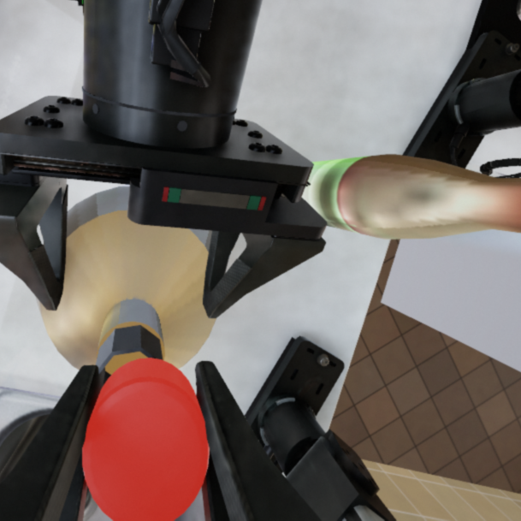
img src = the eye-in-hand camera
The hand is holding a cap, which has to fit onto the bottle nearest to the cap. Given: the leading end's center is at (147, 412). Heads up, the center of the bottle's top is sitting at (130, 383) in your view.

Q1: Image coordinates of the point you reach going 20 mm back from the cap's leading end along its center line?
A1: (146, 453)
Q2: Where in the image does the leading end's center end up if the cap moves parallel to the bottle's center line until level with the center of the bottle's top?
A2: (145, 383)
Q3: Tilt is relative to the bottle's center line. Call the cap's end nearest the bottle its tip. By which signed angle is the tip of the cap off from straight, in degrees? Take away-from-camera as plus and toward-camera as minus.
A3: +16°
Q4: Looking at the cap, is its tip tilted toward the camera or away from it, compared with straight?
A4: away
